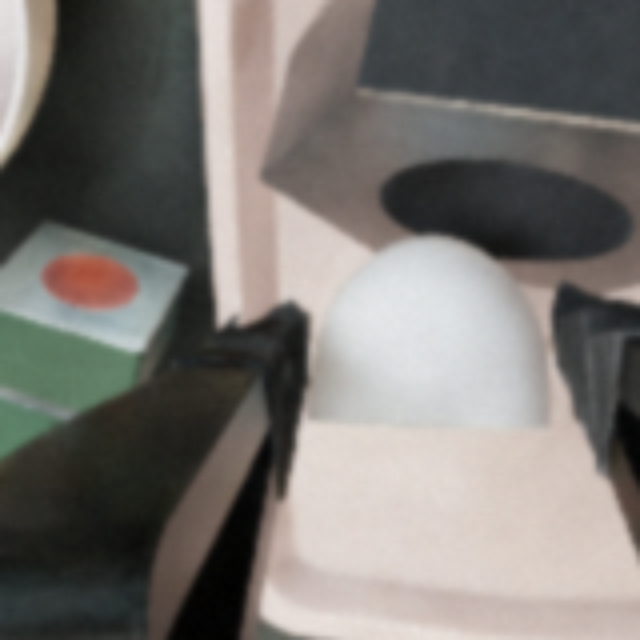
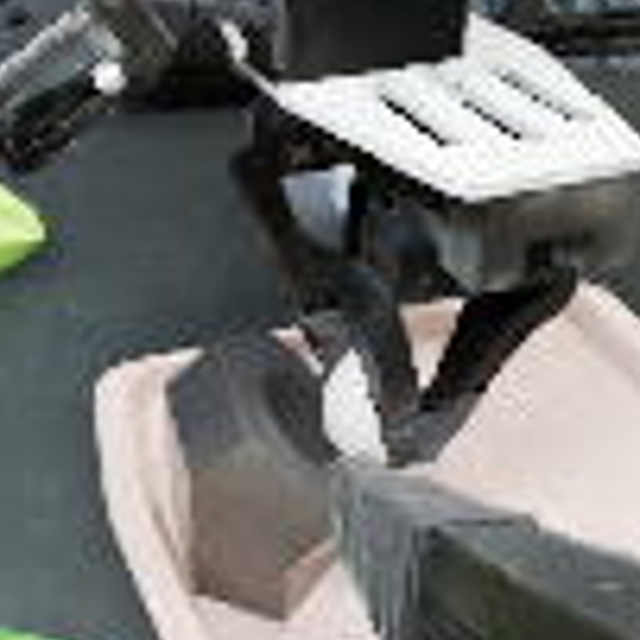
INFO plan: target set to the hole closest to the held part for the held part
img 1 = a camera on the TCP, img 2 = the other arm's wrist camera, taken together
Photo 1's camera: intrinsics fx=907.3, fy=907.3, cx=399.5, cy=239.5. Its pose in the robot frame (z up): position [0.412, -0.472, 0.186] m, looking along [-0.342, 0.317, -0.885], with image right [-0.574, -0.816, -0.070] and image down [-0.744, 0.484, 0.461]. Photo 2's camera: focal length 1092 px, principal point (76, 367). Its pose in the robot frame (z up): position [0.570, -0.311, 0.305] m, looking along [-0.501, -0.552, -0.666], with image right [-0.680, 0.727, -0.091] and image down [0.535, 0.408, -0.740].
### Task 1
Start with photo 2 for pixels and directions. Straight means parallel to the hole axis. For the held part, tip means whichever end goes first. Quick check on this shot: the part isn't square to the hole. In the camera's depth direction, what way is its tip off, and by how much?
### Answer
Toward the camera, 12°

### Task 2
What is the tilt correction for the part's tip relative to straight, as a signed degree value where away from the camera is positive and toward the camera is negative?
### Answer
+12°

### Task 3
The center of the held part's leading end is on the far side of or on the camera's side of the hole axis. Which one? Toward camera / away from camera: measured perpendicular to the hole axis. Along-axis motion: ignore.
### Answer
camera's side

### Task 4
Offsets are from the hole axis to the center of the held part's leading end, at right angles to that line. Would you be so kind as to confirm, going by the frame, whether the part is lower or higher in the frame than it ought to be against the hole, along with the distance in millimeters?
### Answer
Lower, 10.1 mm

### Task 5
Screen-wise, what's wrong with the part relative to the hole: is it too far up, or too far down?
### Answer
It's too far down on the screen.

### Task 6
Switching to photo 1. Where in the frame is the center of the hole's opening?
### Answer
(502, 216)

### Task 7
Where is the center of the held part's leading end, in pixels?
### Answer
(433, 236)

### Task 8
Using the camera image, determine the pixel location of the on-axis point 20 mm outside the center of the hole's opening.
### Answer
(484, 336)

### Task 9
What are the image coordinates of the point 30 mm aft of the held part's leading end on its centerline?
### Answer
(427, 423)

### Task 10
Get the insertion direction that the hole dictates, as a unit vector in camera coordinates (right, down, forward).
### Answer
[0.18, -0.93, 0.33]

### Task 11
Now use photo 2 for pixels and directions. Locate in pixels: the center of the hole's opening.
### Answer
(309, 421)

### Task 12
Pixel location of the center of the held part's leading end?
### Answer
(334, 443)

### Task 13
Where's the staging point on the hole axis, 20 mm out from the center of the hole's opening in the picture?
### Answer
(356, 384)

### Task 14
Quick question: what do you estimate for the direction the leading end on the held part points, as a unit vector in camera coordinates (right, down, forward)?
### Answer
[-0.71, 0.62, 0.33]

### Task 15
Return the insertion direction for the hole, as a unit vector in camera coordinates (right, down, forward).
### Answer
[-0.61, 0.60, 0.52]

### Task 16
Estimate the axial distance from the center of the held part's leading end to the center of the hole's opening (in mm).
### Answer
4.1 mm

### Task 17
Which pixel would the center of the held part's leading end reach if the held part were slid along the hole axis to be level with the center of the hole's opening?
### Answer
(325, 450)

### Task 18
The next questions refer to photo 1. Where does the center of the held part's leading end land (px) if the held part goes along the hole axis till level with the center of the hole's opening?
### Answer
(437, 213)

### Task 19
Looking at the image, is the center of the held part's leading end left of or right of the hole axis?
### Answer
left

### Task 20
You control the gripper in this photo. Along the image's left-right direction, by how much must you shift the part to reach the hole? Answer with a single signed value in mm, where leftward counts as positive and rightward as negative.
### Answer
-10.5 mm
